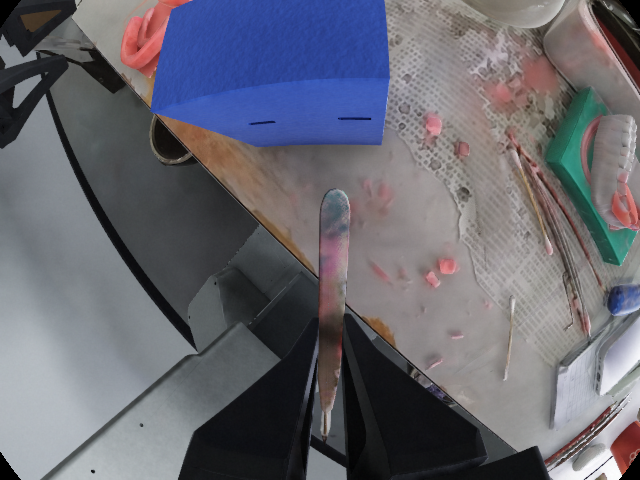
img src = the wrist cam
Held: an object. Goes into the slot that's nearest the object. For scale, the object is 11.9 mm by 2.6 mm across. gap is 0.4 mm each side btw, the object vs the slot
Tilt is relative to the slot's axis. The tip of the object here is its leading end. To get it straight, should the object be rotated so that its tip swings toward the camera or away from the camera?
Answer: Toward the camera
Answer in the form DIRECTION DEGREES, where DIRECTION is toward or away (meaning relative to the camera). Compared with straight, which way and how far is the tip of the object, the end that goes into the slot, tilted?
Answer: away 2
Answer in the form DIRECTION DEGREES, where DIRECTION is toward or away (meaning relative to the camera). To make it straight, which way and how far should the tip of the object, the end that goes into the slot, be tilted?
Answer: toward 2
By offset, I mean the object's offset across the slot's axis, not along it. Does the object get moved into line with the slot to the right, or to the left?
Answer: right
